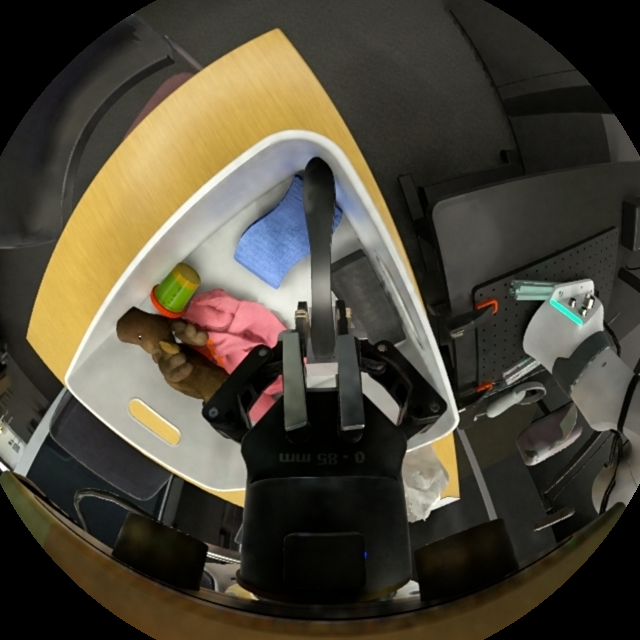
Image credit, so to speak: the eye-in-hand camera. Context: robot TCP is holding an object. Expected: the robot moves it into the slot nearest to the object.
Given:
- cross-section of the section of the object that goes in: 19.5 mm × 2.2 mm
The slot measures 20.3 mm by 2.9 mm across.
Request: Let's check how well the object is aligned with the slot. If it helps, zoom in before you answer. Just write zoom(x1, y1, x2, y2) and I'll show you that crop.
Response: zoom(290, 270, 390, 370)
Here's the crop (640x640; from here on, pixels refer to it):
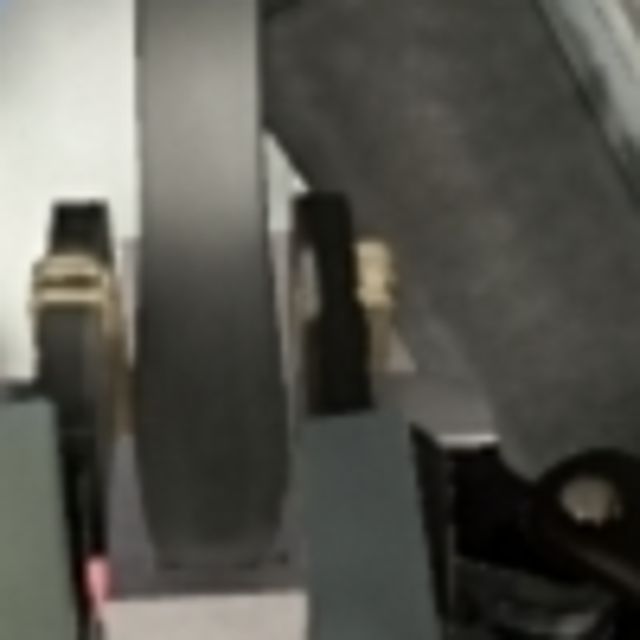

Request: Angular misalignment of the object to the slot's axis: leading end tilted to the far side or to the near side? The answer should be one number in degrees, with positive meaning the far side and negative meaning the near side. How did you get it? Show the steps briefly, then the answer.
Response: If it were straight, the object would be seen about 48° from end-on
It's seen about 42° from end-on
Its tail end leans 48 - 42 = 6° to the near side, so its leading end points to the far side
=> 6

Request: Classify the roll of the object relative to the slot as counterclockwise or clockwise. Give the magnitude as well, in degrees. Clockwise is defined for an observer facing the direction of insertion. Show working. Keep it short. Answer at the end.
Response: Across its leading end, its midline runs from (170, 566) to (258, 564)
Matched to the slot, that would run from (170, 567) to (258, 564)
So it's rolled about 1° clockwise
=> Clockwise, 1 degree

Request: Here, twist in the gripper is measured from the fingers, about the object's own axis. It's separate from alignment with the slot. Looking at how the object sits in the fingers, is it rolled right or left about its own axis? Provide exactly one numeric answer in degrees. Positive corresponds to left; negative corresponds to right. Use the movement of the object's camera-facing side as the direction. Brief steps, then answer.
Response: Across its leading end, its midline runs from (170, 566) to (258, 564)
Square in the fingers, that would run from (170, 566) to (258, 564)
So it's rolled about 0°
=> 0

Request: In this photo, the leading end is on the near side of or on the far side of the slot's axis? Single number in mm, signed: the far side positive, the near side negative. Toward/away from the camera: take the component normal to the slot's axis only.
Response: -3.3

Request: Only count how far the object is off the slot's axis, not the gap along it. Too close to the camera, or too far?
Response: Too close.
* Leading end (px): (214, 565)
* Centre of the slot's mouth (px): (217, 561)
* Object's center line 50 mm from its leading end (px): (208, 289)
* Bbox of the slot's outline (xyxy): [148, 552, 287, 570]
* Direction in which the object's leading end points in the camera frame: [0.03, 0.78, 0.63]
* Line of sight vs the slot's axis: 49 degrees
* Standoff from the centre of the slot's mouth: 2.2 mm
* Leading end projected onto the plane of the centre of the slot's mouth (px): (215, 576)
